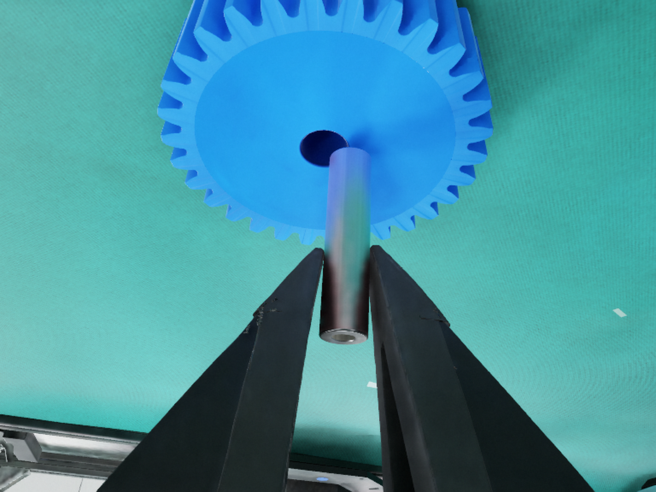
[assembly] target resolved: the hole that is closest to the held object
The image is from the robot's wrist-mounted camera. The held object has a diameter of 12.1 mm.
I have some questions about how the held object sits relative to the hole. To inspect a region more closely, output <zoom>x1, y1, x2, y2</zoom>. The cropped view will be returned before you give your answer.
<zoom>250, 70, 460, 280</zoom>
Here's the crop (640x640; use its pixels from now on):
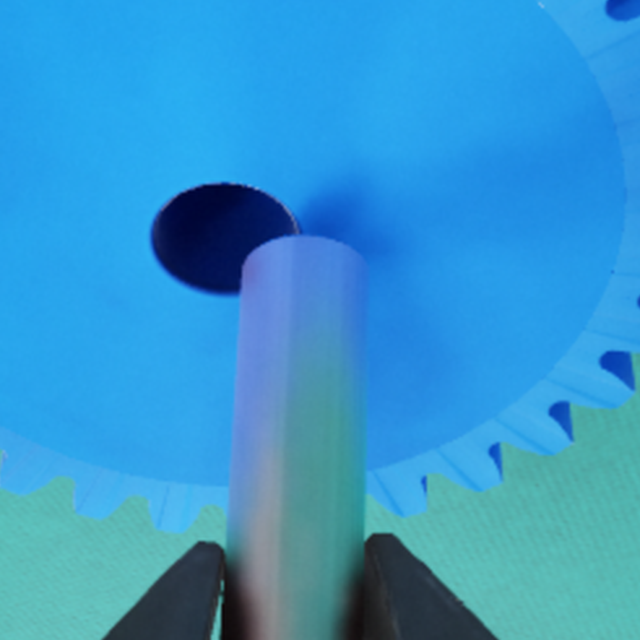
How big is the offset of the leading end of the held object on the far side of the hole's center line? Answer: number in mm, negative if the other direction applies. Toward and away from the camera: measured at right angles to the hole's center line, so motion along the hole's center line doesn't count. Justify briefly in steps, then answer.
Leading end at (305, 271), hole at (226, 242)
Gap along the axis ≈ 5.7 mm
Pushed straight in, it lands at (306, 230)
Its miss has a component of 15.2 px toward the camera
Scale that way ≈ 7.69 px/mm
Offset = 15.2 / 7.69 = 2.0 mm
Final answer: -2.0
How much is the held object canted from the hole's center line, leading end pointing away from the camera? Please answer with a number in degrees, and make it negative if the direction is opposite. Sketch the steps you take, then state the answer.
Leading end at (305, 271)
30 mm back along its center line: (294, 555)
If it were straight, that would be at (301, 521)
The difference has a component of 37.9 px away from the camera
At about 7.06 px/mm, that's 37.9 / 7.06 = 5.4 mm
Its rear end leans asin(5.4 / 30) = 10° that way, so its leading end points toward the camera
Final answer: -10
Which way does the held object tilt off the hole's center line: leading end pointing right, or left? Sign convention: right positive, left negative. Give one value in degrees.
1
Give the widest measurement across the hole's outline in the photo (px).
142 px
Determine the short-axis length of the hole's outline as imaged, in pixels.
106 px
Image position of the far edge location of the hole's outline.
(225, 293)
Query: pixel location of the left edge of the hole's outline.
(154, 239)
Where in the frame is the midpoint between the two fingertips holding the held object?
(293, 598)
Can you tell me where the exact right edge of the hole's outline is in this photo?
(297, 244)
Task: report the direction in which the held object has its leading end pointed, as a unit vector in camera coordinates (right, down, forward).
[0.05, -0.89, 0.45]
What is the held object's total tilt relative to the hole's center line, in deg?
10°
